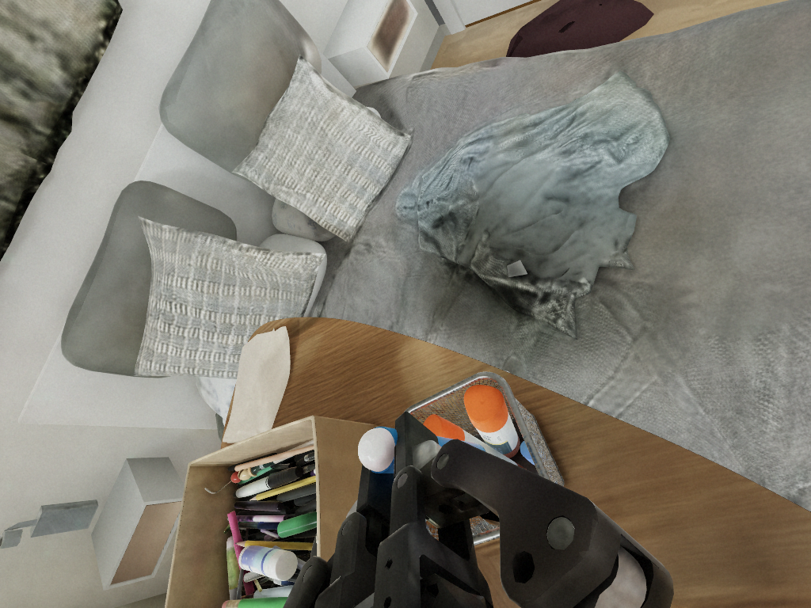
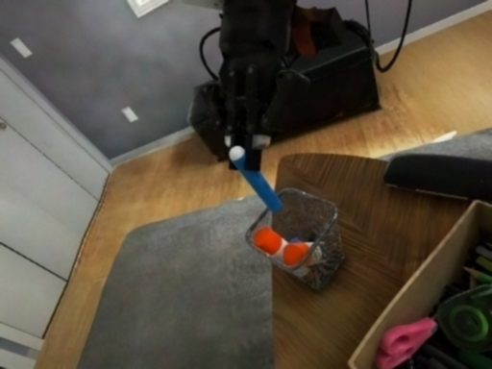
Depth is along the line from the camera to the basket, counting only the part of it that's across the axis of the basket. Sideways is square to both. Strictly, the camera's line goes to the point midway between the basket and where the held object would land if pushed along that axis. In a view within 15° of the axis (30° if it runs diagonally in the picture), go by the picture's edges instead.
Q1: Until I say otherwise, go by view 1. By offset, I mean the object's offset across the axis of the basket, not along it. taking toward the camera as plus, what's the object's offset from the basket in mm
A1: +17.1 mm
